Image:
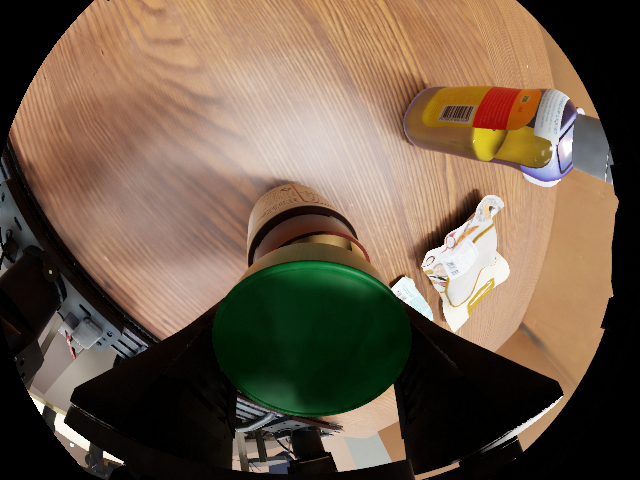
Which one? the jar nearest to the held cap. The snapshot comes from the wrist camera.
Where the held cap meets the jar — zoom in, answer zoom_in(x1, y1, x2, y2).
zoom_in(190, 160, 470, 440)
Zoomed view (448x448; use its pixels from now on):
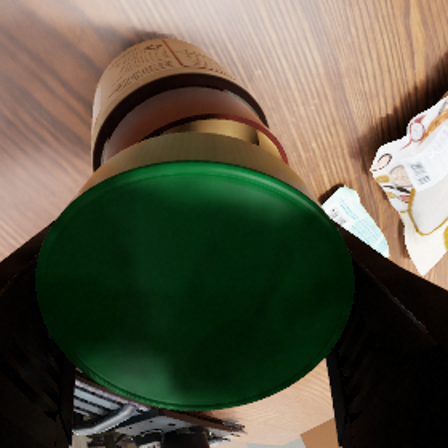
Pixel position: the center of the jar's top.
(203, 201)
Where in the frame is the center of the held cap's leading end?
(195, 262)
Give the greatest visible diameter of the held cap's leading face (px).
258 px
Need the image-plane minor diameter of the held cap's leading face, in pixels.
220 px
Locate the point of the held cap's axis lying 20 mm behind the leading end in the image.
(194, 311)
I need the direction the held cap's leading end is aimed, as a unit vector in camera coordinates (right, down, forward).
[-0.02, -0.18, 0.98]
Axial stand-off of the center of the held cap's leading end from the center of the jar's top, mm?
23.2 mm
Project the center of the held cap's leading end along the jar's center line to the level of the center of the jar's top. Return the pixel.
(176, 207)
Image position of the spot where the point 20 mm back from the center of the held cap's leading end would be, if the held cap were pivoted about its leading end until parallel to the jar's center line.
(218, 325)
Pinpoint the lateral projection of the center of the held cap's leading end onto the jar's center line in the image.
(226, 255)
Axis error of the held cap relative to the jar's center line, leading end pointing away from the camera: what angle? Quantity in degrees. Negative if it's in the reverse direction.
20
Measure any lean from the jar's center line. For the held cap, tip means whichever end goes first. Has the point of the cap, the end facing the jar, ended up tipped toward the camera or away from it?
Away from it
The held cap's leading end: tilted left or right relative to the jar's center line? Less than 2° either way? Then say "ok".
right
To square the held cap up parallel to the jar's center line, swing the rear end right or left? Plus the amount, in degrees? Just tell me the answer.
right, 9°
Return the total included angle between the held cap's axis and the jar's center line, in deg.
22°
